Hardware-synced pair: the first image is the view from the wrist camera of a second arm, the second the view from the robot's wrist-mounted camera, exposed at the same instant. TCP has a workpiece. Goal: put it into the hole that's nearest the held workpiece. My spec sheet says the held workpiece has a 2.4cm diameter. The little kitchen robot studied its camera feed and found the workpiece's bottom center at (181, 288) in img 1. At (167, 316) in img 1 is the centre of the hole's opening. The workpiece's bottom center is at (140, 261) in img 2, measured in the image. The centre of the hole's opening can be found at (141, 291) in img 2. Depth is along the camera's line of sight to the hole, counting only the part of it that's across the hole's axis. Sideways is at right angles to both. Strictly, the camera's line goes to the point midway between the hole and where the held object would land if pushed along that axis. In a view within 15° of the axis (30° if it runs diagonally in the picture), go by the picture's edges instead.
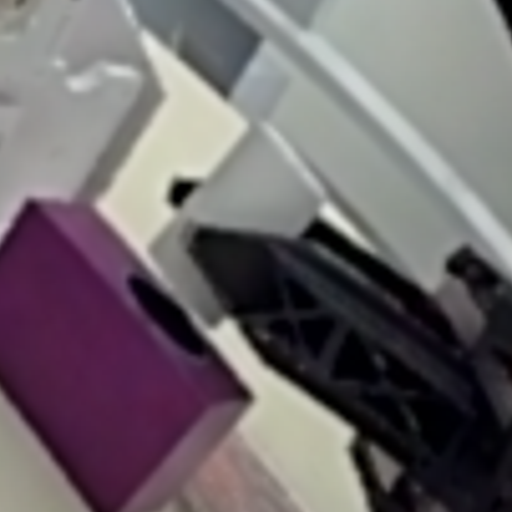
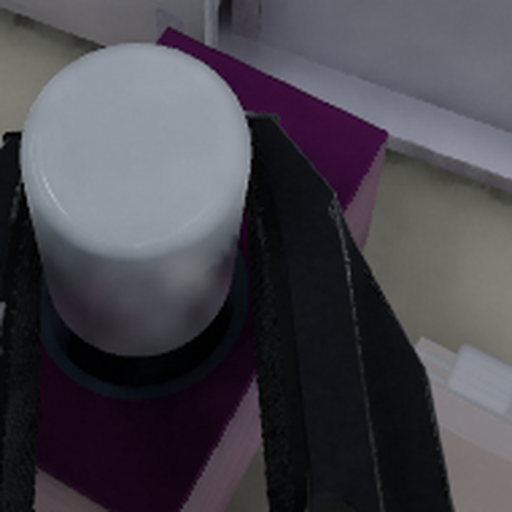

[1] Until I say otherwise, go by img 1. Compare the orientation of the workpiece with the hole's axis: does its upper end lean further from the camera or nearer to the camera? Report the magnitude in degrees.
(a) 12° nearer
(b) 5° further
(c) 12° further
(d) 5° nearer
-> b
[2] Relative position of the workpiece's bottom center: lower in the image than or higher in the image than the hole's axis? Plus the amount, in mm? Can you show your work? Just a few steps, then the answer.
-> Bottom at (181, 288), hole at (167, 316)
Gap along the axis ≈ 7.5 mm
Pushed straight in, it lands at (163, 312)
Its miss has a component of 4.6 px toward the top of the picture
Scale that way ≈ 4.4 px/mm
Offset = 4.6 / 4.4 = 1.0 mm
Answer: Higher, 1.0 mm
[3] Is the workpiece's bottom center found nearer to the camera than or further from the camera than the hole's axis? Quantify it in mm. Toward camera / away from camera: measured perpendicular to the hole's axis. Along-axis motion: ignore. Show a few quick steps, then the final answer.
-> Img 1: bottom at (181, 288), hole at (167, 316)
Img 2: bottom at (140, 261), hole at (141, 291)
Let g be the gap along the axis, d the offset away from img 1's camera, and s the offset downward in img 1
s ≈ -1.0 mm
In img 1 it looks 7.2 mm out along the axis: 0.96 g + 0.27 d = 7.2
In img 2 it looks 0.4 mm across the axis (right is positive): 0.9 d - 0.43 s = 0.4
Solving: g = 7.5 mm, d = 0.0 mm
Answer: 0.0 mm
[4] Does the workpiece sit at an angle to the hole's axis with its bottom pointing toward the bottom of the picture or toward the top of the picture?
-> Up
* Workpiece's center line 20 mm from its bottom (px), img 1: (235, 227)
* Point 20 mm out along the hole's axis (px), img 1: (214, 250)
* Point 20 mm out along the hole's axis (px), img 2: (130, 228)
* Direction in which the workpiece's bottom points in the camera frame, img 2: [-0.08, 0.49, 0.87]
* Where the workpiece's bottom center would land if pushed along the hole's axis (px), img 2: (143, 283)
